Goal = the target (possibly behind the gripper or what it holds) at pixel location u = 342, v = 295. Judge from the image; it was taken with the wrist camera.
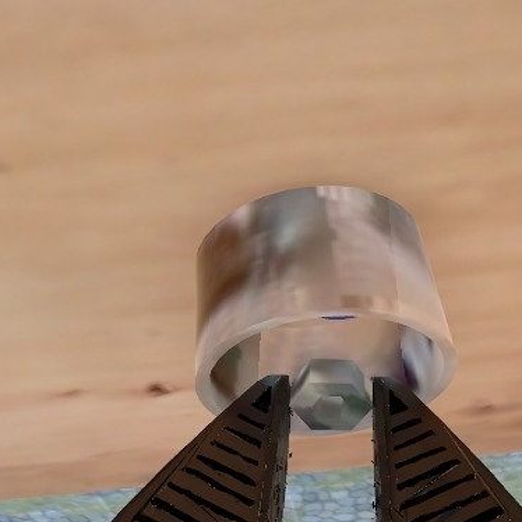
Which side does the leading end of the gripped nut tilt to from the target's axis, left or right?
Right
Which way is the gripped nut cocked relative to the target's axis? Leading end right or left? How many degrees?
5° right
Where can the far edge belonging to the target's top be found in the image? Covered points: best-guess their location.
(344, 320)
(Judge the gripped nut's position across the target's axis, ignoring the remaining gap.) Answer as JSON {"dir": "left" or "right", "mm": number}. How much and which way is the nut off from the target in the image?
{"dir": "left", "mm": 3.3}
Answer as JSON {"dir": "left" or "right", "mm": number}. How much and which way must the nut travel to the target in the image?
{"dir": "right", "mm": 3.3}
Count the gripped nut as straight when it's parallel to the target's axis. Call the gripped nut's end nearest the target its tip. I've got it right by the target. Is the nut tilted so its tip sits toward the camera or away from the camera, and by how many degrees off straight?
Tip away from the camera, 14°
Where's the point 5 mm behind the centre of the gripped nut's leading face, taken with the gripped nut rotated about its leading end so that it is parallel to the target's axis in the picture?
(334, 411)
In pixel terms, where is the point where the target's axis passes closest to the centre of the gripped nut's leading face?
(352, 384)
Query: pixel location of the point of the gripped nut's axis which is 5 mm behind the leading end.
(330, 407)
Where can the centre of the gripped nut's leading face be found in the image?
(331, 383)
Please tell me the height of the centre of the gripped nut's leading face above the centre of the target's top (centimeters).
1.72
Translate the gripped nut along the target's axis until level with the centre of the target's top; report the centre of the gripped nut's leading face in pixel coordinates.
(323, 294)
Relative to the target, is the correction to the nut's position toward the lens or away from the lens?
Away from the lens
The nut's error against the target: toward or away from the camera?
Toward
